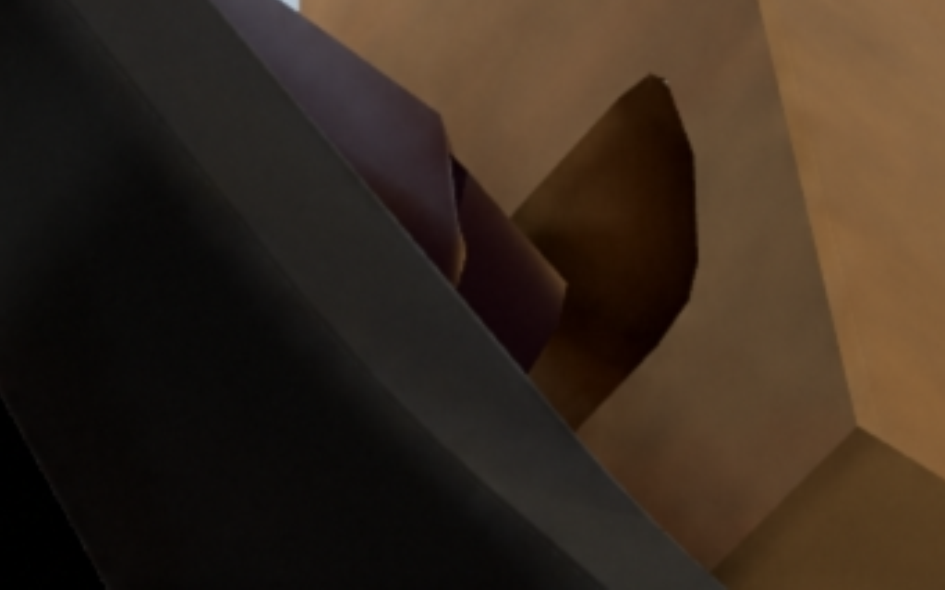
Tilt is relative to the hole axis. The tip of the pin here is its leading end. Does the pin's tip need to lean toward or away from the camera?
It needs to lean toward the camera.

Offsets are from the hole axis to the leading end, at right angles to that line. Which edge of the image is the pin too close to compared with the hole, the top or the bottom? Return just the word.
bottom

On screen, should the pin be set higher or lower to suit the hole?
higher

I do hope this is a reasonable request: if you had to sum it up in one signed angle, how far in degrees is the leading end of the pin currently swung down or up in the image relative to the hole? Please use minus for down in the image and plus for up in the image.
-3°

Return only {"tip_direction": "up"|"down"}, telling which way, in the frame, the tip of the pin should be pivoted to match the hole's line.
{"tip_direction": "up"}

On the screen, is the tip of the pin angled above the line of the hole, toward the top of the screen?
No

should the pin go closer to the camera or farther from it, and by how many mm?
closer to the camera, 1.6 mm
